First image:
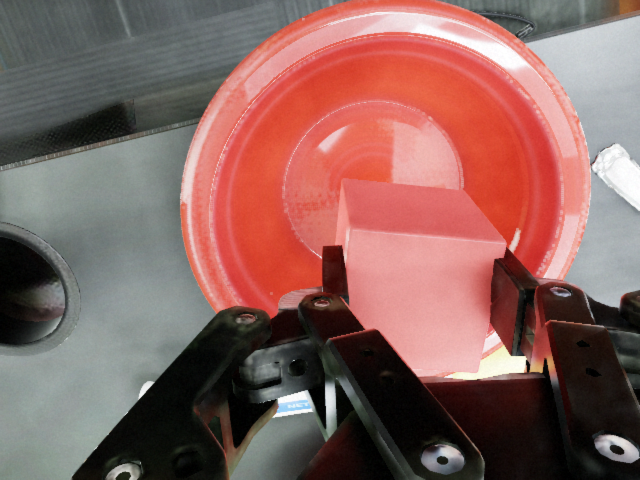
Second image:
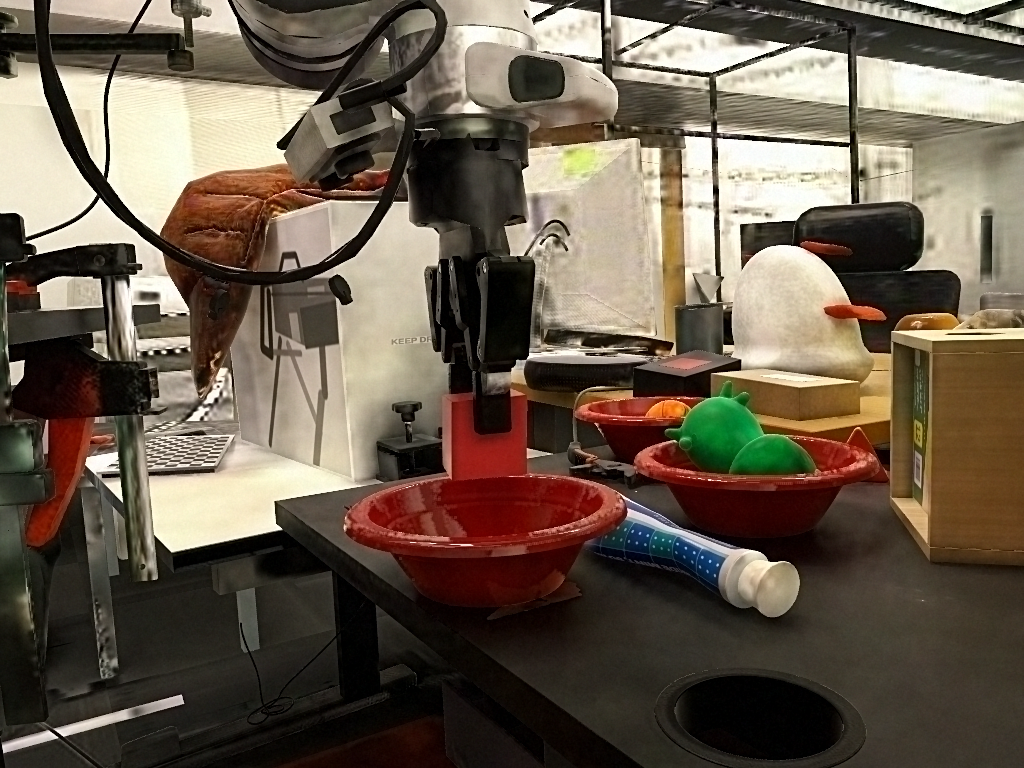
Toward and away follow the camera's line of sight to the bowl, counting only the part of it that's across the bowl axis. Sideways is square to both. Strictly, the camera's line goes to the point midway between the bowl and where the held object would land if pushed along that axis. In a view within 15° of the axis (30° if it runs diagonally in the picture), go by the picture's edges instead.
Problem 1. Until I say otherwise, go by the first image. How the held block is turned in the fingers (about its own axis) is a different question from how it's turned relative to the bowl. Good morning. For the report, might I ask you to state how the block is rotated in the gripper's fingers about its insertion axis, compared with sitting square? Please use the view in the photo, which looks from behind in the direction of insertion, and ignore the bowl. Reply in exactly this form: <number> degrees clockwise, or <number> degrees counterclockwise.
8.5 degrees clockwise

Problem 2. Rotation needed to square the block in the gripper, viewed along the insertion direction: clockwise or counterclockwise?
Counterclockwise

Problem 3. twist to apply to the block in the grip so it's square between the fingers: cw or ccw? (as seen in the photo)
ccw

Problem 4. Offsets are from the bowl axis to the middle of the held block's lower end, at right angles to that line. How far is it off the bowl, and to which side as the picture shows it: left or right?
0.9 mm to the right

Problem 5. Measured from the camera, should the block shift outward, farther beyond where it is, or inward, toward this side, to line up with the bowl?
Outward

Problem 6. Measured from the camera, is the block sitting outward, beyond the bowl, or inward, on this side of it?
Inward

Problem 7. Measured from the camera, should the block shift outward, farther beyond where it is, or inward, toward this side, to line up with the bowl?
Outward
